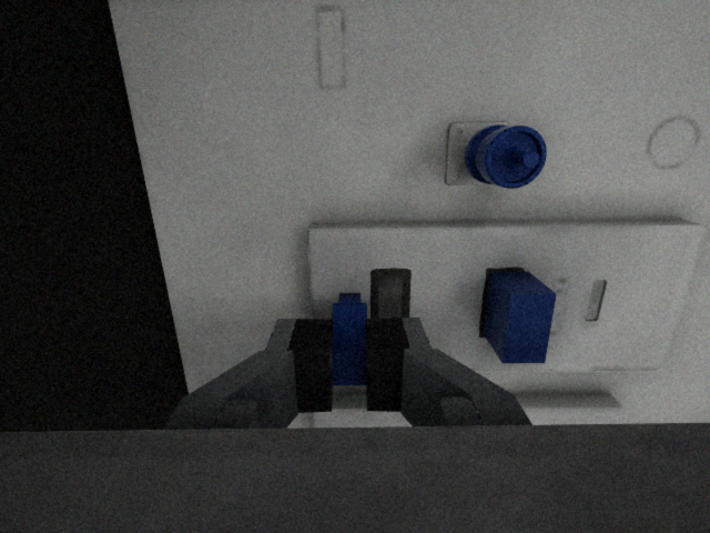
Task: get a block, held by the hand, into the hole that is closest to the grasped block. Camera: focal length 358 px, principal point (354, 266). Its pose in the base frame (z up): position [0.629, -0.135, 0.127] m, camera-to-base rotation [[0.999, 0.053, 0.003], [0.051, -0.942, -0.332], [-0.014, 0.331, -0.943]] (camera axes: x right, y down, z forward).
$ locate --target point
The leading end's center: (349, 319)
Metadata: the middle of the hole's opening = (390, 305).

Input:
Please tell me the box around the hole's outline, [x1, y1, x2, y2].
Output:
[378, 276, 402, 332]
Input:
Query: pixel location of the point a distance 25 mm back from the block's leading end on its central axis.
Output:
(349, 366)
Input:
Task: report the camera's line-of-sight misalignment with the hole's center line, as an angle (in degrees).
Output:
26 degrees
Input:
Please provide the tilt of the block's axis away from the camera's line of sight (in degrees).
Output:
29 degrees
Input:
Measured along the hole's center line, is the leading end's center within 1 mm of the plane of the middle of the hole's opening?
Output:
Yes
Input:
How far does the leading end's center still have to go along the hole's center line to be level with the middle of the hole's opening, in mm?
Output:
0.5 mm
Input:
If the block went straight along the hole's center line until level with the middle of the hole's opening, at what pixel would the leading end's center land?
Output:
(349, 318)
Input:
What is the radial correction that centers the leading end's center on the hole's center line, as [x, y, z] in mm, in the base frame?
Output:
[12.5, 5.4, 0.0]
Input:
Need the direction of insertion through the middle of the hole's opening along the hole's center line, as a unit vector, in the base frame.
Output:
[0.00, 0.00, -1.00]
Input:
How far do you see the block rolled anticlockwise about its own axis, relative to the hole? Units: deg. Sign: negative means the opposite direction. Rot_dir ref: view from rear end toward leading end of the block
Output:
-1
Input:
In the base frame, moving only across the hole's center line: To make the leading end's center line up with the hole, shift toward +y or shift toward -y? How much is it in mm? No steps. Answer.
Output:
+y, 5.4 mm
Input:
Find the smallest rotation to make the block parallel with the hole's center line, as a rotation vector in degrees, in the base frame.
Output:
[-1, -1, 0]
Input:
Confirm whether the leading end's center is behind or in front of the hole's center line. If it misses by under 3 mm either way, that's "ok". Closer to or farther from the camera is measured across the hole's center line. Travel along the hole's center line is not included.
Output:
Behind
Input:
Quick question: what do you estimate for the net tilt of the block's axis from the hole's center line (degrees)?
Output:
2 degrees
